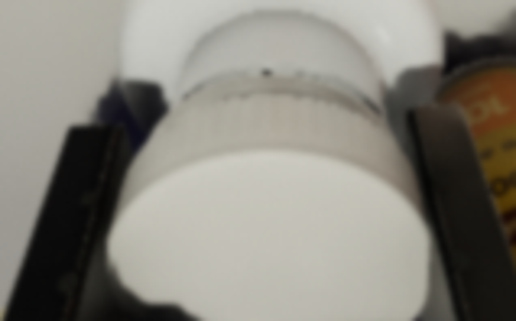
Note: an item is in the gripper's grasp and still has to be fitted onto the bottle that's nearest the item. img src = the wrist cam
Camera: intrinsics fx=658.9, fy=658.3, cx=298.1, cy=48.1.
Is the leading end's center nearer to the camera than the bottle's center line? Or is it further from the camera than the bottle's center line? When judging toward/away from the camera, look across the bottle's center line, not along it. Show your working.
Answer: Leading end at (272, 182), bottle at (276, 158)
Gap along the axis ≈ 1.3 mm
Pushed straight on, it lands at (272, 176)
Its miss has a component of 17.4 px further from the camera
Scale that way ≈ 5.49 px/mm
Offset = 17.4 / 5.49 = 3.2 mm
Answer: Further
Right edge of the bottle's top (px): (391, 163)
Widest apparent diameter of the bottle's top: 228 px
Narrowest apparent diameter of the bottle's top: 177 px
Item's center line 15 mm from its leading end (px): (271, 268)
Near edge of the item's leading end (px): (276, 74)
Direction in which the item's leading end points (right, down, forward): [-0.02, -0.52, 0.85]
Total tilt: 2°
